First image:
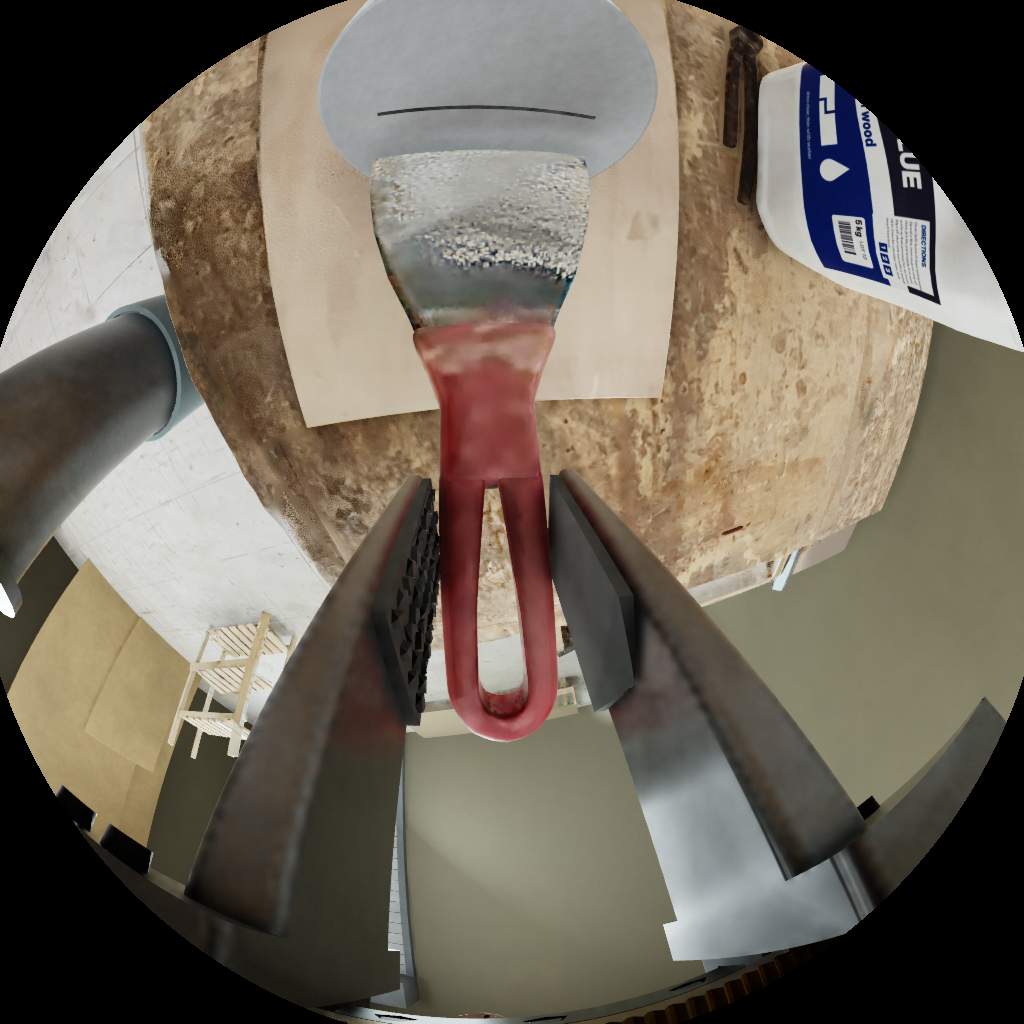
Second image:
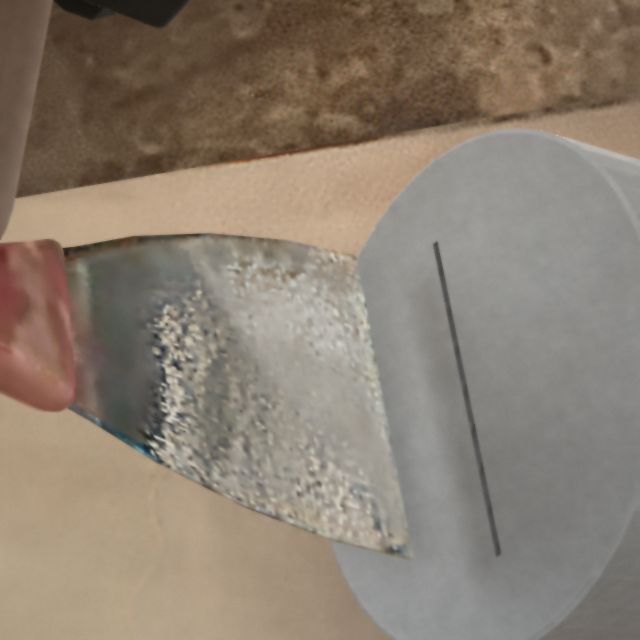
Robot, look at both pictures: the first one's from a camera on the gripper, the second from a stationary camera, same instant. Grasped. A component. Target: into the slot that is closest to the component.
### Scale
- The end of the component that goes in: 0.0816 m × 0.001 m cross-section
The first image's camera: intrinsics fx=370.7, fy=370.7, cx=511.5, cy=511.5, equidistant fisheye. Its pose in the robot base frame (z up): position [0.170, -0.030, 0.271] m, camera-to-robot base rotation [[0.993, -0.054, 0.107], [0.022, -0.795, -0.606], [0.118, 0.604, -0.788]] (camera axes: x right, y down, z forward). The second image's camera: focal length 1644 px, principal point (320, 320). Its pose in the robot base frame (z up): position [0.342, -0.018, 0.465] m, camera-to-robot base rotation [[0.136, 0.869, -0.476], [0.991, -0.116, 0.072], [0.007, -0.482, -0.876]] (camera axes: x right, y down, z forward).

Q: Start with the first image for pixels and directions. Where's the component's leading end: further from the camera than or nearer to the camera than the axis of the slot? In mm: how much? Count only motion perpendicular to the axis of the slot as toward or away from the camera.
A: 13.8 mm further

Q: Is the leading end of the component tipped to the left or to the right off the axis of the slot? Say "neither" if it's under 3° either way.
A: neither

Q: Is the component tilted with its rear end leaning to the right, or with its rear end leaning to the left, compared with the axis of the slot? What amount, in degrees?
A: 0°

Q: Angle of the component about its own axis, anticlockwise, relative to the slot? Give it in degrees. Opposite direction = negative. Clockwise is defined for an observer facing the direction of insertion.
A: 1

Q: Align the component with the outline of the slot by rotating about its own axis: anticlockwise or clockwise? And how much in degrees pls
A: 1° clockwise

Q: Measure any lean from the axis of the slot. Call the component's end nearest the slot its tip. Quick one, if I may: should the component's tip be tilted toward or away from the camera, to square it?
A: Toward

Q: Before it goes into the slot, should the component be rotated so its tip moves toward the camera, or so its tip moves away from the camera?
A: It should be rotated so its tip moves toward the camera.

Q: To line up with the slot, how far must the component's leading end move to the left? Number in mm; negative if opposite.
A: -3.5

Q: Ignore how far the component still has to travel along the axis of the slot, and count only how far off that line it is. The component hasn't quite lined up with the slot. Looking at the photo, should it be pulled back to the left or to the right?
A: It should be pulled back to the right.

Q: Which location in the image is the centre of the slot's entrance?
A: (488, 107)

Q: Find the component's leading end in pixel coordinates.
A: (479, 150)

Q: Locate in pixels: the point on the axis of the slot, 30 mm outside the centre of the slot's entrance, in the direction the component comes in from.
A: (489, 147)

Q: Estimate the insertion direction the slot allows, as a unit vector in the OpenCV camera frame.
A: [-0.05, -1.00, -0.07]

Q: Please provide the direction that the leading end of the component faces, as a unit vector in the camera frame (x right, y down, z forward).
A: [-0.05, -1.00, 0.00]

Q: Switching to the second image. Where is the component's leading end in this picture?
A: (382, 399)

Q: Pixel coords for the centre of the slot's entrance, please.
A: (465, 391)

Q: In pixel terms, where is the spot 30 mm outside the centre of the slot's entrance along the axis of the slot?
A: (362, 372)

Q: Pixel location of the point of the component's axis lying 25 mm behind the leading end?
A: (298, 380)

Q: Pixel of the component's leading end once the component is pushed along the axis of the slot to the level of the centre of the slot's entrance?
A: (427, 407)

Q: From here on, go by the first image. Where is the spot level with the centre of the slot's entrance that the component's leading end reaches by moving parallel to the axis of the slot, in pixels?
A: (479, 132)
